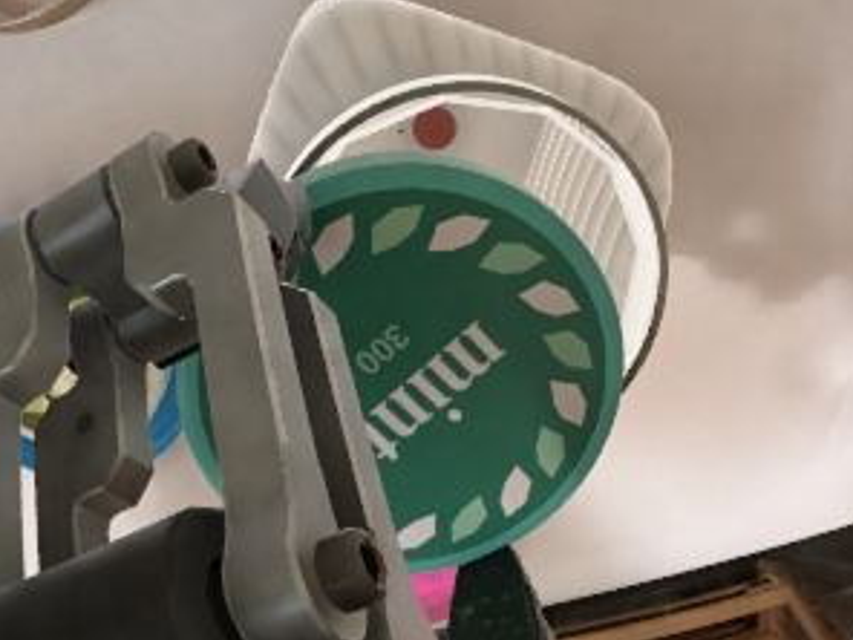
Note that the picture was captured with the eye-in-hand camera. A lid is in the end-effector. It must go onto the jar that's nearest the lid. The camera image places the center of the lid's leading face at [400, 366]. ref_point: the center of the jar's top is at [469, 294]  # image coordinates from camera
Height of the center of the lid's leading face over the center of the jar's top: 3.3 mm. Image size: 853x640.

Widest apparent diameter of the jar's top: 417 px
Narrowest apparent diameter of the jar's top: 388 px
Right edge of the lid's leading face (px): [605, 305]
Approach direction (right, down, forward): [-0.08, -0.30, 0.95]
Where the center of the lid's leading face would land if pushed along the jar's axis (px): [398, 360]
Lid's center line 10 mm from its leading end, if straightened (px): [403, 388]
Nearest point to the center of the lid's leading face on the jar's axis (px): [472, 300]

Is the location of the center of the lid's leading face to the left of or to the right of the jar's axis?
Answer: Left

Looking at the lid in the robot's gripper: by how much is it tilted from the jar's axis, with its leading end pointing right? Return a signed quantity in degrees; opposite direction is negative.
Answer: -1.6

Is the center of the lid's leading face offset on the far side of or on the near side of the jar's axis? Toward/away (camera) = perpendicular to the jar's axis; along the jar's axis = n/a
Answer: Far side

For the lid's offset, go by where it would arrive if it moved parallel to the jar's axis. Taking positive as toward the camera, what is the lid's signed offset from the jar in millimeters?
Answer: -9.8 mm
